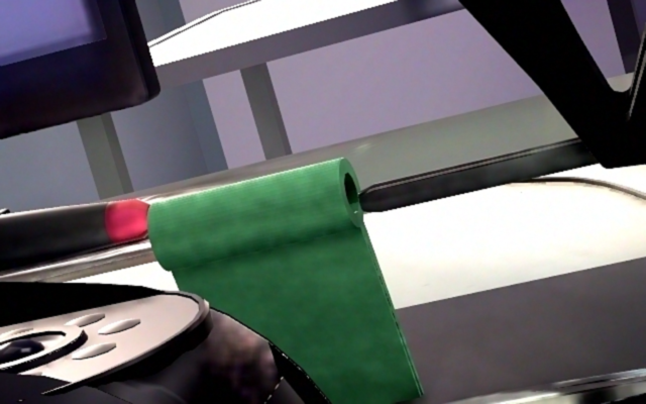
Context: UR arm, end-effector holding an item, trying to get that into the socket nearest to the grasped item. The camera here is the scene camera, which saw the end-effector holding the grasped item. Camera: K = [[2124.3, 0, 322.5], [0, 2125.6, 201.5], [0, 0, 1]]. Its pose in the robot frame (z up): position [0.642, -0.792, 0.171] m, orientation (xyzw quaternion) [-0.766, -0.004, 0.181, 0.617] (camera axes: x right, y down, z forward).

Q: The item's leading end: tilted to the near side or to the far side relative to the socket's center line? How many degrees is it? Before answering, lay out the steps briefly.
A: If it were straight, the item would be seen about 75° from end-on
It's seen about 74° from end-on
Its rear end leans 75 - 74 = 1° to the near side, so its leading end points to the far side
Answer: Far side, 1°
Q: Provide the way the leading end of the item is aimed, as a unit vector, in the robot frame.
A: [-1.00, 0.01, 0.00]
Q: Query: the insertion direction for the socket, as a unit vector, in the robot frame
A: [-1.00, 0.00, 0.00]
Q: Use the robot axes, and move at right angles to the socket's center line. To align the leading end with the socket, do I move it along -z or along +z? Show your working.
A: Move toward the bottom of the picture ≈ -3.0 mm, along [0.00, -0.18, -0.98]
Move to the far side ≈ 1.5 mm, along [0.00, 0.98, -0.18]
z: -3.0 × -0.98 + 1.5 × -0.18 = 2.7 mm
Answer: +z
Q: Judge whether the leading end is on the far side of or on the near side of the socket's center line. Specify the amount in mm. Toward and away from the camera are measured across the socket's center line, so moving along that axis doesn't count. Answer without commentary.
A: Near side, 1.5 mm
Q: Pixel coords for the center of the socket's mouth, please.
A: (351, 192)
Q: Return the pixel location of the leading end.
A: (362, 201)
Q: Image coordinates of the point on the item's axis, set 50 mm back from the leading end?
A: (535, 162)
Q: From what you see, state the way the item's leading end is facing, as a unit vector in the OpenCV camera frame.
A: [-0.93, 0.21, 0.29]
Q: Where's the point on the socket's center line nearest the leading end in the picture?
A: (361, 190)
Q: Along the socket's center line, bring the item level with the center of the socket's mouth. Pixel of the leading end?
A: (352, 203)
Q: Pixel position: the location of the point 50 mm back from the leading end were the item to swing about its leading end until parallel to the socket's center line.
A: (535, 161)
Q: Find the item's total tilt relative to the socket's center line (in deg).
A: 0°
